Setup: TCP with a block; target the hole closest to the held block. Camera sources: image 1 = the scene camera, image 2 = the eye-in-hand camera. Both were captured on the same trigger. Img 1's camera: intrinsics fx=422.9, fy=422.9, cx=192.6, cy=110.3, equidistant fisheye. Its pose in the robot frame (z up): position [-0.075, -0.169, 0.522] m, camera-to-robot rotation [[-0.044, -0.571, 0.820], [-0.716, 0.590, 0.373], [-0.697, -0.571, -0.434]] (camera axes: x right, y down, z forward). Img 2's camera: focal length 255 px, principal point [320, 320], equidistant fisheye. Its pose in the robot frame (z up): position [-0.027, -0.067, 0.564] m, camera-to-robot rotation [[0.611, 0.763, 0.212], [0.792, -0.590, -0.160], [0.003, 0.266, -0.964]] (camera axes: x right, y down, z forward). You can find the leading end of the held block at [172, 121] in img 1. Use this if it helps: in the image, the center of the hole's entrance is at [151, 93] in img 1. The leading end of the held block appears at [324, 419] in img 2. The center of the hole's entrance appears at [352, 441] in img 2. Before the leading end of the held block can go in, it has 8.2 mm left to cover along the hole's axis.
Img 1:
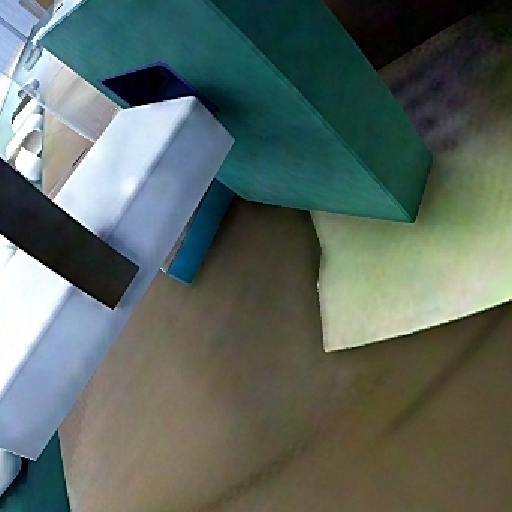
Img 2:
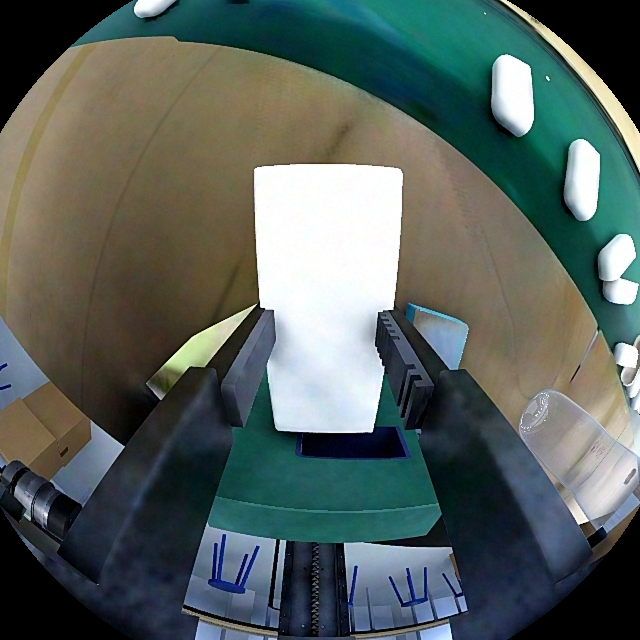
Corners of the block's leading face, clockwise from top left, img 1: [120, 108], [196, 91], [236, 136], [155, 142]
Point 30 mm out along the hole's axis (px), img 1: [107, 167]
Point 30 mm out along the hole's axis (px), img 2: [363, 388]
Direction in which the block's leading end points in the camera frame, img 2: [0.00, 0.92, 0.38]
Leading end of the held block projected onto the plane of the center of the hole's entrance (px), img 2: [322, 432]
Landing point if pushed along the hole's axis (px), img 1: [184, 100]
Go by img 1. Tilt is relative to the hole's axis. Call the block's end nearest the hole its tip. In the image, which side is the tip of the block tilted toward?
Right
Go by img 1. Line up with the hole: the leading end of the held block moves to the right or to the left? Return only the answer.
Left
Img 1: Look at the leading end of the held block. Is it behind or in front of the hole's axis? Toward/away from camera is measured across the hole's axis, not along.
In front
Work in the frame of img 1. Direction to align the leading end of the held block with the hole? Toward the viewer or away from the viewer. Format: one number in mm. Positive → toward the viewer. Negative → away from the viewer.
-10.9
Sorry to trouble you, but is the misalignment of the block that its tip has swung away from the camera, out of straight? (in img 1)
Yes
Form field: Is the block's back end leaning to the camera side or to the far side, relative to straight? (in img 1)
The back end leans 7.3° to the camera side.
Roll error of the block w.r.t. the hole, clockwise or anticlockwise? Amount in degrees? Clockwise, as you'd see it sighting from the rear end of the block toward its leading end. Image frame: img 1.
Clockwise, 0.6°
